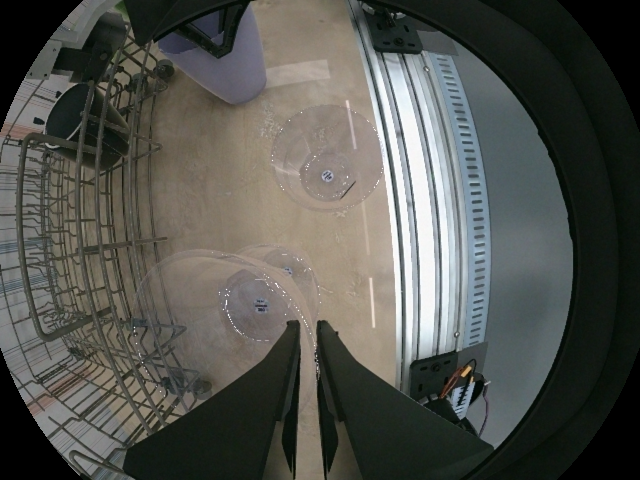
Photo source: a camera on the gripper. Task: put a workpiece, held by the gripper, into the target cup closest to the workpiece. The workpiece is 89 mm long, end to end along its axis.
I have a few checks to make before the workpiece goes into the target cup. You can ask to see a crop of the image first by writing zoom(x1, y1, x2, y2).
zoom(170, 240, 390, 460)
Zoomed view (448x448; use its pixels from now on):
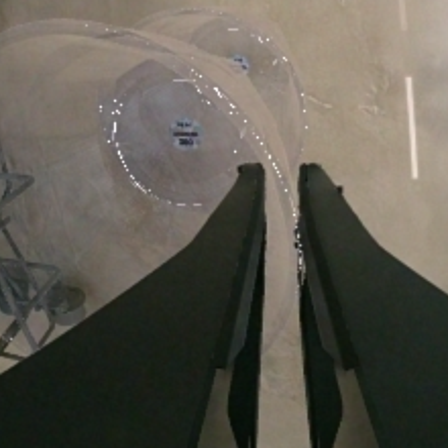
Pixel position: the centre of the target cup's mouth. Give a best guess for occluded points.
(195, 118)
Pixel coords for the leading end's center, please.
(187, 131)
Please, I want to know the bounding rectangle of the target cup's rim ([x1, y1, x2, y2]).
[101, 14, 300, 209]
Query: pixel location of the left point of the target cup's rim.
(101, 111)
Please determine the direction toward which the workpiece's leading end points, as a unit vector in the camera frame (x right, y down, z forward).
[-0.01, 0.03, 1.00]
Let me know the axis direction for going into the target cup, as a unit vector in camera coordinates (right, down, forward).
[0.04, -0.09, 1.00]
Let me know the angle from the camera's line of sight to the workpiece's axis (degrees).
20
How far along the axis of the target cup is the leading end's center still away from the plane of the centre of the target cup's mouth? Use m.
0.0062 m
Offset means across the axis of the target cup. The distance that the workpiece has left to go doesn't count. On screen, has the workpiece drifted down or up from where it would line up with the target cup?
Down
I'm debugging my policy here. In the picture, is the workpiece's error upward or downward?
Downward
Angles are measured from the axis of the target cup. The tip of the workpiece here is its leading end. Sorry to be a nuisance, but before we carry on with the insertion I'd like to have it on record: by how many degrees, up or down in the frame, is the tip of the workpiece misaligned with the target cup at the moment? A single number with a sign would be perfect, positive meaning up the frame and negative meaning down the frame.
-7°
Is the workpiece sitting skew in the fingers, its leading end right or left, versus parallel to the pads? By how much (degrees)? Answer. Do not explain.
2 degrees right
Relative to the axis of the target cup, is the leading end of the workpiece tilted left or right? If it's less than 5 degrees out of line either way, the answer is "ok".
ok
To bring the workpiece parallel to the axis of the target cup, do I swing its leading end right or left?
Right
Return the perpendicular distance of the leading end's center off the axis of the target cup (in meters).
0.0034
